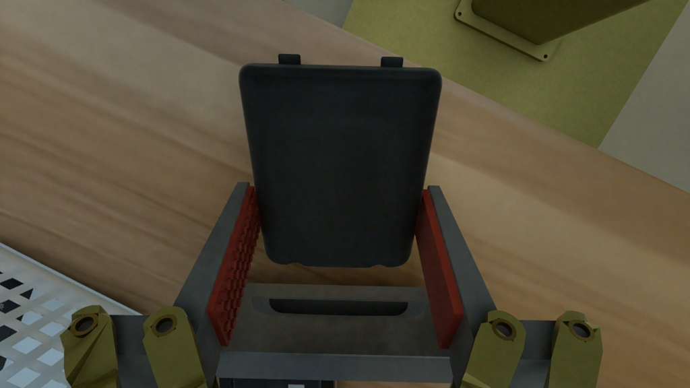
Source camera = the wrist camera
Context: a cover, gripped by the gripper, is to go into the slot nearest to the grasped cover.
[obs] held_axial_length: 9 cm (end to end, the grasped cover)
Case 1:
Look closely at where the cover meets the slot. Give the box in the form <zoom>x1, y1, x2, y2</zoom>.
<zoom>190, 0, 550, 360</zoom>
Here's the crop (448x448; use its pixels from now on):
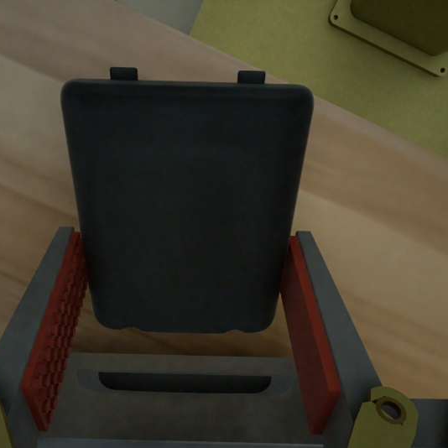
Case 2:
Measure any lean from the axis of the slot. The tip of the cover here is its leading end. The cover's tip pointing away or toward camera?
toward
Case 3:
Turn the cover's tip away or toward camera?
away
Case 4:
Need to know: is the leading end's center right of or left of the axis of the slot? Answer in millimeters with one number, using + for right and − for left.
-0.8
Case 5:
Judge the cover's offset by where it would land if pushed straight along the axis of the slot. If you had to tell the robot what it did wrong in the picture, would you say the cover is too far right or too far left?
I'd say it's too far left.
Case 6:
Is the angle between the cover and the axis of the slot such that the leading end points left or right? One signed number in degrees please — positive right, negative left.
0
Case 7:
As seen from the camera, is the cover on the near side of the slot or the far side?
far
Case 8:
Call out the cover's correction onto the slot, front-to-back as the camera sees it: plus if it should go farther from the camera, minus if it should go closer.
-7.9 mm
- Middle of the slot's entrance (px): (184, 383)
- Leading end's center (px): (183, 329)
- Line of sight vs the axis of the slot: 33°
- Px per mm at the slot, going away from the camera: 2.3
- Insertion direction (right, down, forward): [-0.02, 0.78, 0.63]
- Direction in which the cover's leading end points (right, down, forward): [-0.02, 0.82, 0.58]
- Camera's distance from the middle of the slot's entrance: 17.4 cm
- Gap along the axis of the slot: 21.7 mm
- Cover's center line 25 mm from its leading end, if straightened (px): (184, 280)
